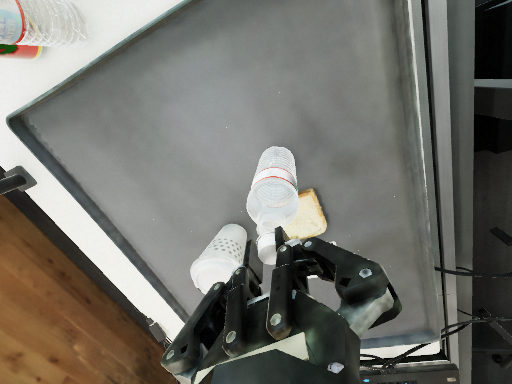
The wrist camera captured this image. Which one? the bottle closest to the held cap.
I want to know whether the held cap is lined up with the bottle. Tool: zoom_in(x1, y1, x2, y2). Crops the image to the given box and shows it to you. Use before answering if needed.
zoom_in(230, 180, 330, 280)
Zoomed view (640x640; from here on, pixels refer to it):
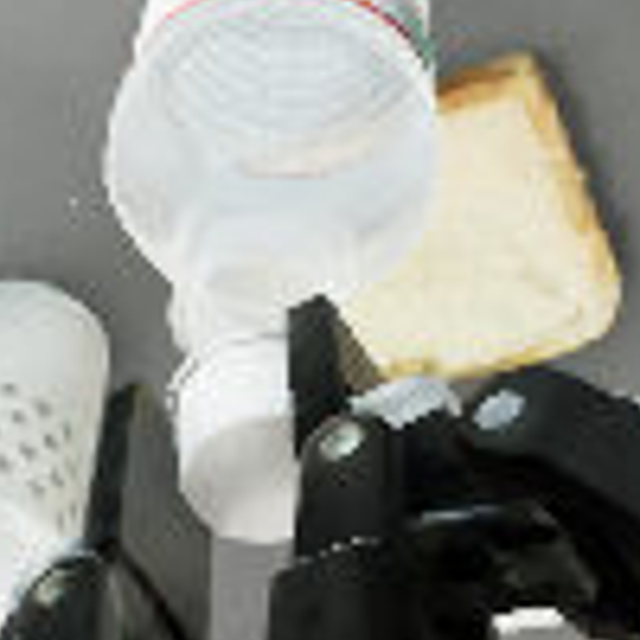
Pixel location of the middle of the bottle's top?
[259, 323]
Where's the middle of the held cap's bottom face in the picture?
[260, 399]
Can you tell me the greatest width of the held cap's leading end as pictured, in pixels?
183 px
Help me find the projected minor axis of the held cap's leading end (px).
137 px
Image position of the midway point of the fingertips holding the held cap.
[251, 395]
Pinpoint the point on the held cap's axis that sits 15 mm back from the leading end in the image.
[270, 473]
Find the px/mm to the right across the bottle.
6.7
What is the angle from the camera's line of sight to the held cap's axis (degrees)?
43°
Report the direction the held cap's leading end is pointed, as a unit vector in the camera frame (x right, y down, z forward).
[-0.04, -0.49, 0.87]
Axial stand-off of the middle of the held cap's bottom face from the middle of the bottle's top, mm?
5.6 mm
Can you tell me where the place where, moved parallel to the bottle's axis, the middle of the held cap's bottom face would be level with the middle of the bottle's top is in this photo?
[262, 374]
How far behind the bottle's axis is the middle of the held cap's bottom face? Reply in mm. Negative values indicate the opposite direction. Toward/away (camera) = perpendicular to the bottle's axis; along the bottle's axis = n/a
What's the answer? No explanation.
9.6
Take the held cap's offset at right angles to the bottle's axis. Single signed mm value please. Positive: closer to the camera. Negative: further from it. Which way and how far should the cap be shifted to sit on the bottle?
9.6
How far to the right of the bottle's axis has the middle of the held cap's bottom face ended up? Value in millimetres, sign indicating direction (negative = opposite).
0.9
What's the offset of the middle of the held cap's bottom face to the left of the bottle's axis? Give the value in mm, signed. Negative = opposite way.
-0.9
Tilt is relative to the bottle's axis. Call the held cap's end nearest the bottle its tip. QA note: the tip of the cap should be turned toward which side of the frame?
Right
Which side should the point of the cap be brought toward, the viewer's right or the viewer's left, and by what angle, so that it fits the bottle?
The viewer's right, 8°
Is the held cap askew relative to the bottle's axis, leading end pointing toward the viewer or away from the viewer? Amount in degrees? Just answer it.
Toward, 1°
